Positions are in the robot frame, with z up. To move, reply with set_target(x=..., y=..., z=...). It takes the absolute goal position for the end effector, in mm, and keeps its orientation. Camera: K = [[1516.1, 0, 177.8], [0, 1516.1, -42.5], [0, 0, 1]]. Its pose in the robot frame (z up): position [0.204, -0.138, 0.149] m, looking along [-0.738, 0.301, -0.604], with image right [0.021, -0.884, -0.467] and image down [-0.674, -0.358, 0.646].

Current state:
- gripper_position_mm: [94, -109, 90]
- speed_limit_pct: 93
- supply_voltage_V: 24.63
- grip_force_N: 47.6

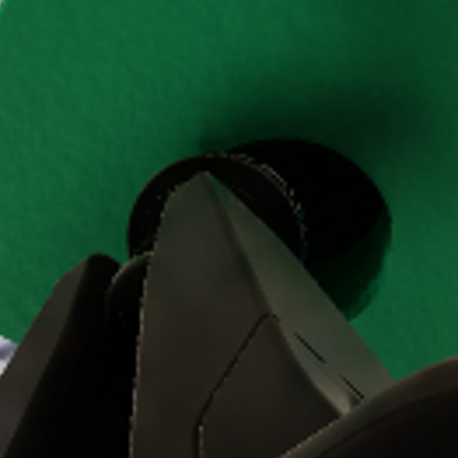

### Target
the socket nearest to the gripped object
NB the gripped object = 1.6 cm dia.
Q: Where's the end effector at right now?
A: [94, -109, 90]
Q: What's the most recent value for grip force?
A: 47.6 N
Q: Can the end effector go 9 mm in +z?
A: set_target(x=94, y=-109, z=99)
